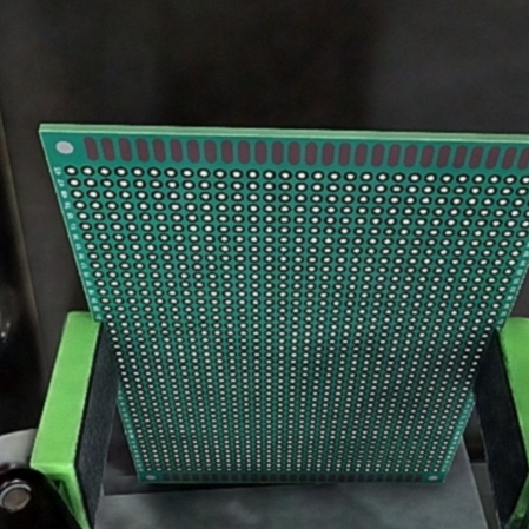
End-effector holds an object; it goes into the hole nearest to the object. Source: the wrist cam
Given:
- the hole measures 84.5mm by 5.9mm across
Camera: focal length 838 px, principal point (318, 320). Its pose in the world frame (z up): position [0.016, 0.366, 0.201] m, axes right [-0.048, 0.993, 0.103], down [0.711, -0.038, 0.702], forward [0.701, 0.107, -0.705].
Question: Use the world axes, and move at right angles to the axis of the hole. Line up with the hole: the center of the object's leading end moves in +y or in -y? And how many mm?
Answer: -y, 8.5 mm
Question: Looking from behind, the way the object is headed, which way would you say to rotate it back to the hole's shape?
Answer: Counterclockwise.
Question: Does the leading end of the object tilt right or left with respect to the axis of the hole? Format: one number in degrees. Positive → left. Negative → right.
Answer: 0
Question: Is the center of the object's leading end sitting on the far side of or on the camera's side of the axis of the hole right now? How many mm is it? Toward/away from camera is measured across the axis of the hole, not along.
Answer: camera's side, 2.1 mm
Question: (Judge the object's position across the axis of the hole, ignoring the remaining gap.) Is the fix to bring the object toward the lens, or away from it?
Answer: Away from the lens, 2.1 mm.
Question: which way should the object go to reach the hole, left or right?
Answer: left
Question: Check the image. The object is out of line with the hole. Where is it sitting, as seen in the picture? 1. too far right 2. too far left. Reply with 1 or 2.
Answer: 1
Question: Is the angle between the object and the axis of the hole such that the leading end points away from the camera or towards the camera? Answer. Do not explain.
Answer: away
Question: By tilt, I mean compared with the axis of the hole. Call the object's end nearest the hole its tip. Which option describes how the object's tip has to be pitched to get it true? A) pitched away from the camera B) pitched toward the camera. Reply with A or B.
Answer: B
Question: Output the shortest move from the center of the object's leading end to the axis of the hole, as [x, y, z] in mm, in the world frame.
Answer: [0.0, -8.5, -2.8]
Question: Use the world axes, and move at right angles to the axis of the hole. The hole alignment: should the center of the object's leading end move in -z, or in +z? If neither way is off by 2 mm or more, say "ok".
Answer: -z
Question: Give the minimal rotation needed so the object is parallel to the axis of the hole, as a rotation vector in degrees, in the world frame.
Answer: [0, -9, -1]
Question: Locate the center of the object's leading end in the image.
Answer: (292, 480)
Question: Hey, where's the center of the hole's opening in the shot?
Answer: (260, 477)
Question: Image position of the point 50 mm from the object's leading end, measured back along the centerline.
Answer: (298, 380)
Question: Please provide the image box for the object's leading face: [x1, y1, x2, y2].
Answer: [140, 477, 442, 483]
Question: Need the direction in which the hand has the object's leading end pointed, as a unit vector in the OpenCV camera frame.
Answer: [-0.05, 0.59, 0.81]
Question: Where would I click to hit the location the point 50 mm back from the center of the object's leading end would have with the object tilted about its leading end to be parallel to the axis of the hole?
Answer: (298, 351)
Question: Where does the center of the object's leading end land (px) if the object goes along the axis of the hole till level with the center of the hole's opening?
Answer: (292, 484)
